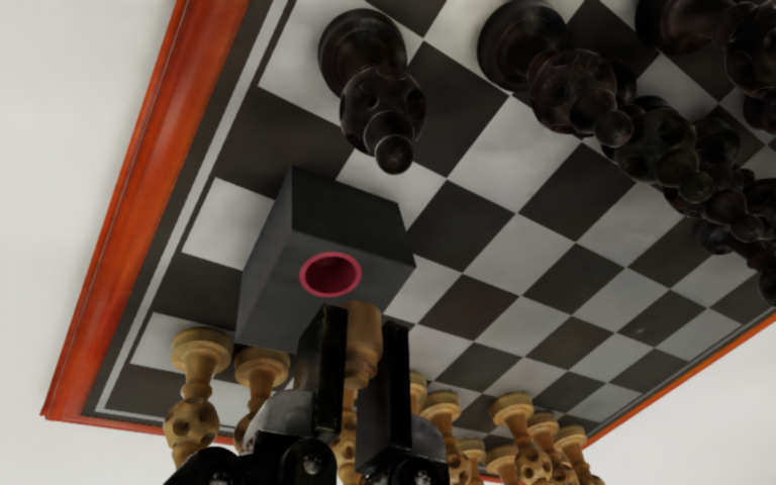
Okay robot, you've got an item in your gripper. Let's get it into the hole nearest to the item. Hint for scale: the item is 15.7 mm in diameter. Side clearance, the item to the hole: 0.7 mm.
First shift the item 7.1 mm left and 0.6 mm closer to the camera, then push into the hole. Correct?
Not yet. Tilt the item's rear end 8.6 deg right and 6.9 deg closer to the camera, pivoting on its leading end. Then make that move, and guide it straight in.
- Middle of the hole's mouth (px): [330, 275]
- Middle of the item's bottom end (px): [357, 313]
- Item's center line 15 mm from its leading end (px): [355, 356]
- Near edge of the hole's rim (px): [328, 256]
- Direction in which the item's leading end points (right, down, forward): [-0.01, -0.73, 0.68]
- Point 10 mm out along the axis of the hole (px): [332, 297]
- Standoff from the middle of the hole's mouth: 17.6 mm
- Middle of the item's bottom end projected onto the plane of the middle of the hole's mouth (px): [352, 274]
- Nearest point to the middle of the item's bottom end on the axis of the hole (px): [334, 315]
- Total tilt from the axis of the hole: 11.0 deg
